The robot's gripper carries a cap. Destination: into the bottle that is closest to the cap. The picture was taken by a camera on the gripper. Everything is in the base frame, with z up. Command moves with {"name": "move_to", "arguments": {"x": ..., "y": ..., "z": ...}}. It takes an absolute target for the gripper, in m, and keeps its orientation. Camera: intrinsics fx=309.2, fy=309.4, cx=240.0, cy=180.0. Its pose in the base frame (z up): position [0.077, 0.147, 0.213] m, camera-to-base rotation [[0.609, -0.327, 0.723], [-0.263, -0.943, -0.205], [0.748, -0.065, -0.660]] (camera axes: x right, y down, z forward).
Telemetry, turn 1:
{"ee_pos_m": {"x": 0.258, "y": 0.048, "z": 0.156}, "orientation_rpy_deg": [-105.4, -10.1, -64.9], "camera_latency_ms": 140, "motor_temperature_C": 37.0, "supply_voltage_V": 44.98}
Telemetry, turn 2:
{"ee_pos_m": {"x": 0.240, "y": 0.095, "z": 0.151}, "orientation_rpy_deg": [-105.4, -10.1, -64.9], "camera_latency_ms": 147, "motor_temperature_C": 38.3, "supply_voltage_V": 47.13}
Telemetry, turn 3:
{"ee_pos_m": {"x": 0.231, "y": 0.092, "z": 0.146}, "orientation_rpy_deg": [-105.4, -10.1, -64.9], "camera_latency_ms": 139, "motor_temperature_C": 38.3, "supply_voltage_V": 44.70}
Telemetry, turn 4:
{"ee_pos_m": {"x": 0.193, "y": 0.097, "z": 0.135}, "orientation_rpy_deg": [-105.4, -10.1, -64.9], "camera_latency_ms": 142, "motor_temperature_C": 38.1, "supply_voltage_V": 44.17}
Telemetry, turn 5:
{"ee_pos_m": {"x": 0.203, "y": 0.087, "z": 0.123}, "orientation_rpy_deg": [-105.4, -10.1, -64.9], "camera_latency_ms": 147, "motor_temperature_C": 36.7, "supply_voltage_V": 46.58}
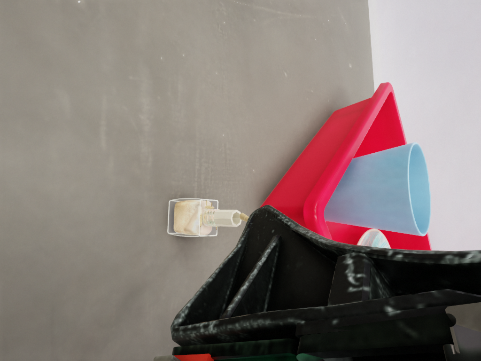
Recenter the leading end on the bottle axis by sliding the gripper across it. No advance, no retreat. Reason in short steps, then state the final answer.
Now at {"x": 0.203, "y": 0.087, "z": 0.123}
Move by {"x": -0.001, "y": -0.002, "z": 0.000}
x: 0.203 - 0.001 = 0.202
y: 0.087 - 0.002 = 0.085
z: 0.123 + 0.000 = 0.123
So: {"name": "move_to", "arguments": {"x": 0.202, "y": 0.085, "z": 0.123}}

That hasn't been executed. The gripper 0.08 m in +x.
{"name": "move_to", "arguments": {"x": 0.283, "y": 0.087, "z": 0.123}}

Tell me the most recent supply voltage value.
46.58 V
